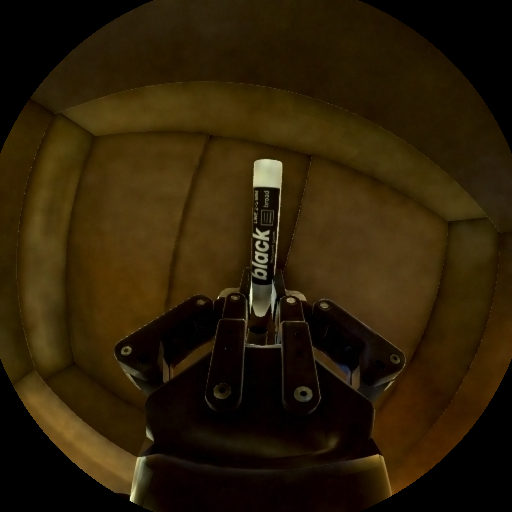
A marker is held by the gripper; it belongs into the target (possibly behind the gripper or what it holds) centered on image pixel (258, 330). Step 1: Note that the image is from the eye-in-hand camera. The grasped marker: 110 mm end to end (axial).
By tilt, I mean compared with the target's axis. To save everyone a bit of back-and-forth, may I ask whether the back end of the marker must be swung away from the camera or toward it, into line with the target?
Away

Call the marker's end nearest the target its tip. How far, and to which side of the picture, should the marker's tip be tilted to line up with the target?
4° to the left

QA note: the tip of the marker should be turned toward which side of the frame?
Left

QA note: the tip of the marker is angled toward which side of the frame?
Right
